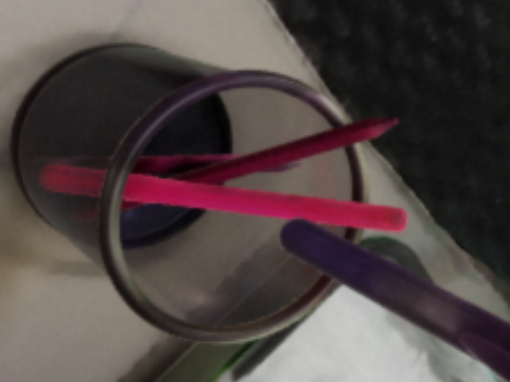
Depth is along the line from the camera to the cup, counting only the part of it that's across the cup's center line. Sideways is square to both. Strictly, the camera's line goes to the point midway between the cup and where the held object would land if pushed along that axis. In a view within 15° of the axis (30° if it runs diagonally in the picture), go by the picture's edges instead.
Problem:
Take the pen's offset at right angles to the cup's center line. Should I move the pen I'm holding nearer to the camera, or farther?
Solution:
I should move it farther.
